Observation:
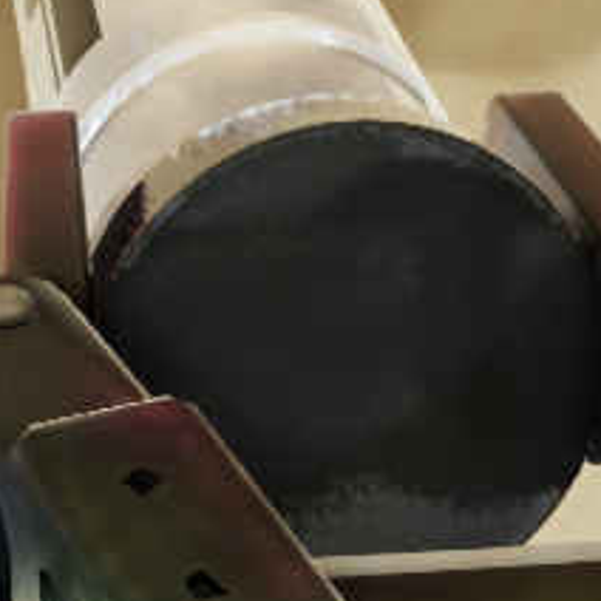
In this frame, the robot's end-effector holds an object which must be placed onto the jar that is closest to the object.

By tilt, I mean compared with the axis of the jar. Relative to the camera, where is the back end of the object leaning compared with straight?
Toward the camera
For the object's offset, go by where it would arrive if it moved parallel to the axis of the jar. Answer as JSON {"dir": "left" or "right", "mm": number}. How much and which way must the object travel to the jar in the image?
{"dir": "left", "mm": 2}
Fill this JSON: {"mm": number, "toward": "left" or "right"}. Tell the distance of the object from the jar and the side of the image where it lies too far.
{"mm": 2, "toward": "right"}
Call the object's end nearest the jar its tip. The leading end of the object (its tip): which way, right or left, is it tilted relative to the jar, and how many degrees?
Left, 6°
